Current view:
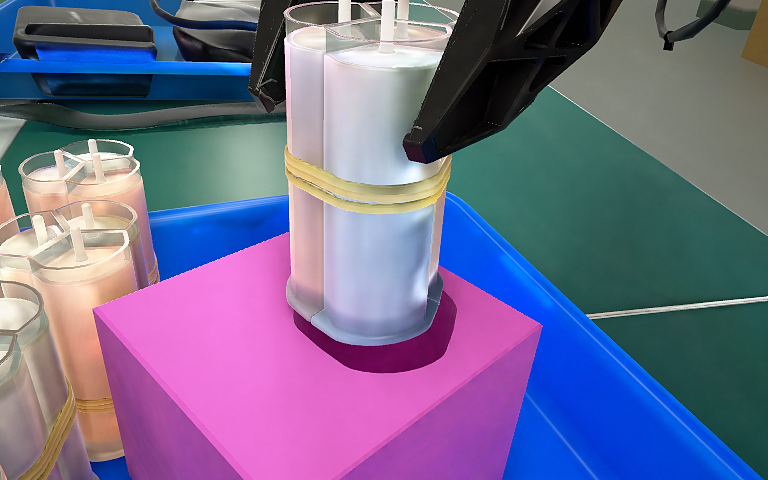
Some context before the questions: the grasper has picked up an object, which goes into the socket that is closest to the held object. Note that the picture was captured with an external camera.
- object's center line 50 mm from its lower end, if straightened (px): (381, 89)
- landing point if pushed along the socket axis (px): (366, 297)

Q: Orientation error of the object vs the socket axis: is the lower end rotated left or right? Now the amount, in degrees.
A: right, 1°
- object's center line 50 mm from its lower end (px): (375, 89)
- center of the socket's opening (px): (377, 313)
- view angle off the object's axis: 53°

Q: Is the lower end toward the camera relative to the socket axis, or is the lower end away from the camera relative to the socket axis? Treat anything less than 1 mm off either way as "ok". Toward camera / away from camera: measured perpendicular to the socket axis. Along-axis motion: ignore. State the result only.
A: away

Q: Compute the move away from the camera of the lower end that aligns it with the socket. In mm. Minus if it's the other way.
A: -6.1
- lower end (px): (367, 292)
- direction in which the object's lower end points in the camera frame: [-0.05, 0.85, 0.53]
